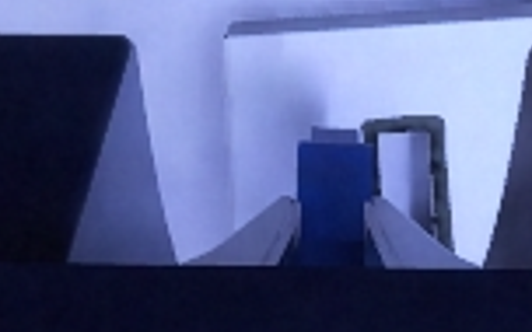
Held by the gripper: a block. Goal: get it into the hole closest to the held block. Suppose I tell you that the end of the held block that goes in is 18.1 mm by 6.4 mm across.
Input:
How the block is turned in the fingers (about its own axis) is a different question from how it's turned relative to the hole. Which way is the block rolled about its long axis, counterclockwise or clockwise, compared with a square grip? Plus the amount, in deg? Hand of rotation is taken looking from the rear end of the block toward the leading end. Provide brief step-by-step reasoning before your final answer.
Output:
Across its leading end, its midline runs from (308, 196) to (356, 198)
Square in the fingers, that would run from (308, 197) to (356, 198)
So it's rolled about 1° clockwise
So: 1° clockwise
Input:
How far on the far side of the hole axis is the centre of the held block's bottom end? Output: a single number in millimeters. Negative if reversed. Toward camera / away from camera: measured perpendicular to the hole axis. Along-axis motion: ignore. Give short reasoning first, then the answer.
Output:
Leading end at (332, 197), hole at (407, 201)
Gap along the axis ≈ 12.0 mm
Pushed straight in, it lands at (333, 165)
Its miss has a component of 38.4 px to the near side
Scale that way ≈ 7.23 px/mm
Offset = 38.4 / 7.23 = 5.3 mm
So: -5.3
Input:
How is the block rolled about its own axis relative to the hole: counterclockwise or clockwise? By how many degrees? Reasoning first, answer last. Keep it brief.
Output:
Across its leading end, its midline runs from (308, 196) to (356, 198)
Matched to the hole, that would run from (308, 199) to (356, 196)
So it's rolled about 6° clockwise
So: 6° clockwise
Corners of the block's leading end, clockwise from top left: (310, 126), (359, 128), (354, 269), (305, 267)
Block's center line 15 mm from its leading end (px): (332, 244)
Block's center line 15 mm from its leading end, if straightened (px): (330, 244)
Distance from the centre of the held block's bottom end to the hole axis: 11.6 mm
